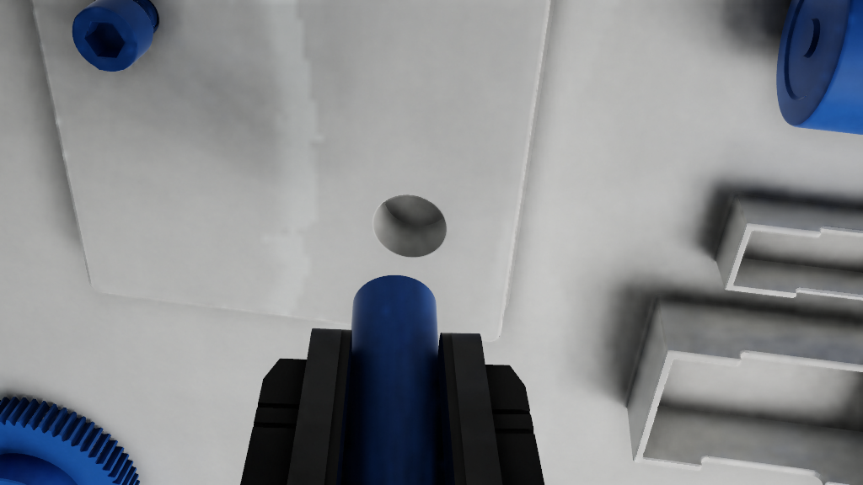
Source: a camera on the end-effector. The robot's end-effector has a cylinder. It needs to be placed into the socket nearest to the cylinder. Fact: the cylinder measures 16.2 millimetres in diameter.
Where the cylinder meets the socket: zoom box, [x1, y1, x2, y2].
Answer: [150, 15, 620, 485]
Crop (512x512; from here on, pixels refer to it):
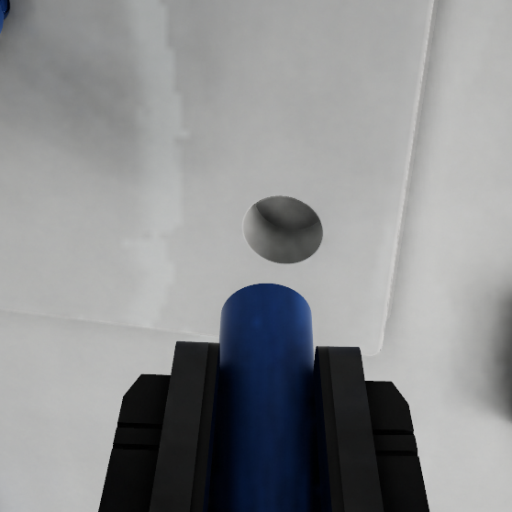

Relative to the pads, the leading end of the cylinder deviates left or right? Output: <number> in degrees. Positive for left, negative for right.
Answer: 0

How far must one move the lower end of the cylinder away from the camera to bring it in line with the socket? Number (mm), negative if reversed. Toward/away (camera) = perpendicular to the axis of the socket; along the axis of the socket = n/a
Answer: +4

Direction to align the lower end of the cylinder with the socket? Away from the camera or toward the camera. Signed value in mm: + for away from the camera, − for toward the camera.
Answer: +4

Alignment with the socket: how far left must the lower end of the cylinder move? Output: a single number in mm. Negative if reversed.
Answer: +1

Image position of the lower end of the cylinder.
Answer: (266, 316)

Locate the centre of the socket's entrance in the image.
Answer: (282, 230)

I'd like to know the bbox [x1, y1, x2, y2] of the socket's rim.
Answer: [243, 196, 321, 263]

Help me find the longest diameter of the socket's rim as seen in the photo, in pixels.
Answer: 79 px

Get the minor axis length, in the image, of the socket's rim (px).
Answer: 65 px

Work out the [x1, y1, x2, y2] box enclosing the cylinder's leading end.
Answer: [221, 281, 311, 348]

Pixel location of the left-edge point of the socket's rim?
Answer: (243, 221)

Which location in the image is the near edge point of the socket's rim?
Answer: (290, 197)

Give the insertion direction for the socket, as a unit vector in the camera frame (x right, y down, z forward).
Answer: [0.12, -0.55, 0.82]

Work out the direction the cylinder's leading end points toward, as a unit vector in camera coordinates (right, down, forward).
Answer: [-0.03, -0.61, 0.79]

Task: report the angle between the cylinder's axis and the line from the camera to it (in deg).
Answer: 42 degrees

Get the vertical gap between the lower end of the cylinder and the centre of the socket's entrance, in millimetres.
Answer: 33 mm

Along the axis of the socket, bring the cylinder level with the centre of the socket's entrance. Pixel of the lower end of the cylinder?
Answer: (290, 217)
